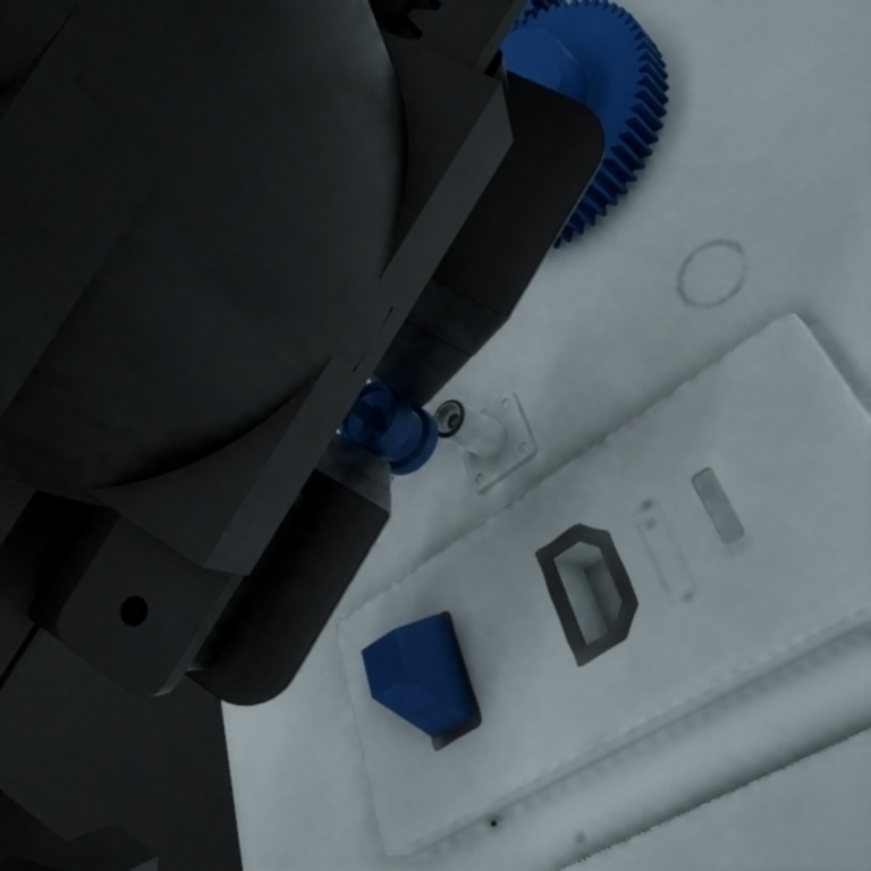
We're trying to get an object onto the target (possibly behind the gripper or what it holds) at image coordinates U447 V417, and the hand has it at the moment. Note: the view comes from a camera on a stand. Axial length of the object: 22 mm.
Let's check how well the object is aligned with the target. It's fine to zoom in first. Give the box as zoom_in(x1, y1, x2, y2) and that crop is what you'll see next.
zoom_in(280, 340, 480, 540)
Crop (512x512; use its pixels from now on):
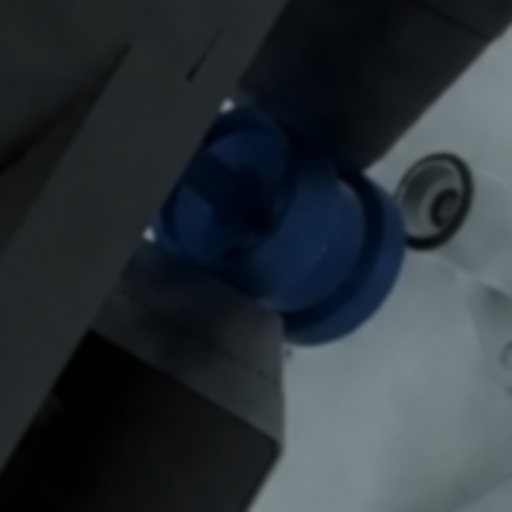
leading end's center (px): [329, 262]
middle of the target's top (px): [428, 199]
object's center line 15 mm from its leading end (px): [222, 186]
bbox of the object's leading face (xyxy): [252, 178, 409, 349]
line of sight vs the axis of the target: 46°
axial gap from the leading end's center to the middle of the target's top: 5.6 mm
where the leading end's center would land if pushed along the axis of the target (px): [375, 283]
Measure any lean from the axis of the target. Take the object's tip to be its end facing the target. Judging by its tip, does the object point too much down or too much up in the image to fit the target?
down
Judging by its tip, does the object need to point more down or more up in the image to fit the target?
up
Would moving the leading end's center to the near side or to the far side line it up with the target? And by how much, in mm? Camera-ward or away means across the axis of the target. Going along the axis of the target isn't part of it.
near side, 1.3 mm
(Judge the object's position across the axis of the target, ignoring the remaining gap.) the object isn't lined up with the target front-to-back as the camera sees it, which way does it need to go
forward, toward the camera
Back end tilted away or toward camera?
toward
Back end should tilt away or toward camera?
away
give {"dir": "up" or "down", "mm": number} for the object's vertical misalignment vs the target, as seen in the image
{"dir": "down", "mm": 8.0}
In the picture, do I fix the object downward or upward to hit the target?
Fix it upward in the picture.
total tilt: 10°
